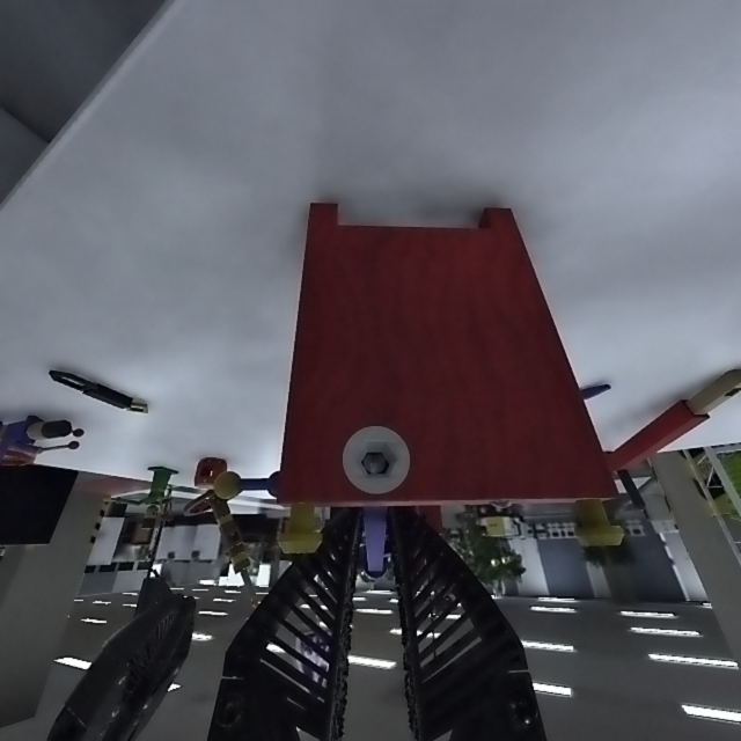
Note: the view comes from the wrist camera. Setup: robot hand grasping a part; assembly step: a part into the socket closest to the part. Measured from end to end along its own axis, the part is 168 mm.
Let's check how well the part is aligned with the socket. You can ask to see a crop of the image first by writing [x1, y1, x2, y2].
[310, 410, 430, 530]
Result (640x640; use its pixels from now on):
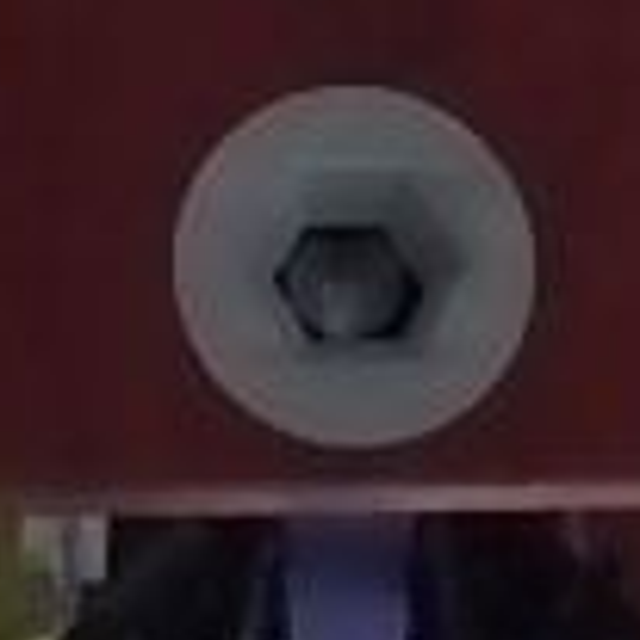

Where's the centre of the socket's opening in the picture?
x=344, y=299

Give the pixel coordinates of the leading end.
x=344, y=207

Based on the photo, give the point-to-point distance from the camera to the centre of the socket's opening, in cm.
8.2 cm

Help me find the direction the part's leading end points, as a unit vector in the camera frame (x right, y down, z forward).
[-0.01, -0.66, -0.75]

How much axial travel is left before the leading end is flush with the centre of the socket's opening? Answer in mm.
1.4 mm

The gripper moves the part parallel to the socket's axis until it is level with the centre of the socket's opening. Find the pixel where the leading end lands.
x=345, y=199

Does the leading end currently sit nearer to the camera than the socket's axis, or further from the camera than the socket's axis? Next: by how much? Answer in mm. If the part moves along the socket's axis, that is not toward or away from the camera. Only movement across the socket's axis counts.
Further, 4.6 mm

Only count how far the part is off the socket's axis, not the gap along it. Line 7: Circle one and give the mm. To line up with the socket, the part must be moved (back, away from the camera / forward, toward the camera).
Forward, toward the camera, 4.6 mm

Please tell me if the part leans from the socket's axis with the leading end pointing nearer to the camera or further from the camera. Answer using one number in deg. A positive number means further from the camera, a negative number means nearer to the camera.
+10

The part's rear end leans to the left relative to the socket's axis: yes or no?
No

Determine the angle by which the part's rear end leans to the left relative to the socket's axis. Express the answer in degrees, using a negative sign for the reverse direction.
-6
